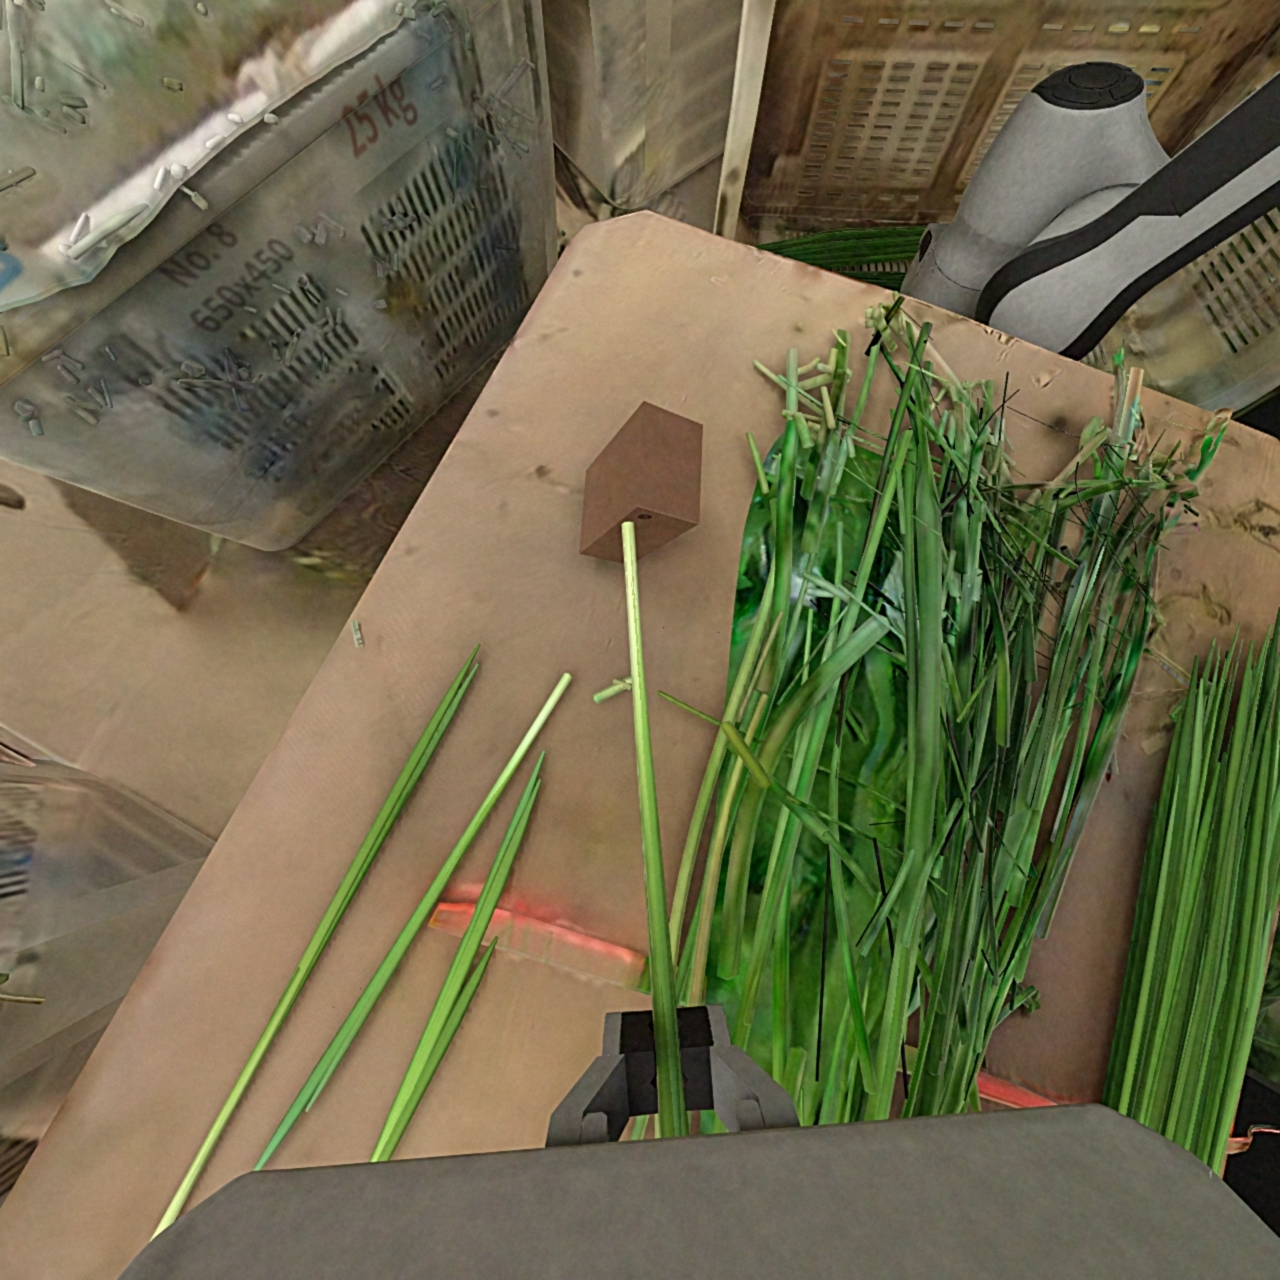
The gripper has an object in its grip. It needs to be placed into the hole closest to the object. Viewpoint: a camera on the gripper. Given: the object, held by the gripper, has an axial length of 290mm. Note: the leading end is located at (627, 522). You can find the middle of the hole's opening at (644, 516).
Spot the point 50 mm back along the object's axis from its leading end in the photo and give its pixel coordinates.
(635, 641)
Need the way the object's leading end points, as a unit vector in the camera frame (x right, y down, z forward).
[-0.07, -0.96, 0.26]
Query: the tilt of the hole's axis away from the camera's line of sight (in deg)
65°
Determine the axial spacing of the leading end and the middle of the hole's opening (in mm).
5.1 mm
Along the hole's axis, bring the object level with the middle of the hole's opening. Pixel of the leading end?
(628, 510)
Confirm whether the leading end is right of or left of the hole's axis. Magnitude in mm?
Left, 6.9 mm
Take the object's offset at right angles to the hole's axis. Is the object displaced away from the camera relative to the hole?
No
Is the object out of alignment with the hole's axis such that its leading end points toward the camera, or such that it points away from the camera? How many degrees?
Away, 5°
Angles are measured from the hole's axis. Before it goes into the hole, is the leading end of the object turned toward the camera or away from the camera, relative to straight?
away
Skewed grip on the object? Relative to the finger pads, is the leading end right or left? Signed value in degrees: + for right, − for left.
0
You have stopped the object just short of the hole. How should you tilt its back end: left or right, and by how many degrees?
Left, 7°
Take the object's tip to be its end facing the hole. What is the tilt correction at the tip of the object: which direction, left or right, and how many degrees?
Right, 7°
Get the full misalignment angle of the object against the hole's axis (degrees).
9°
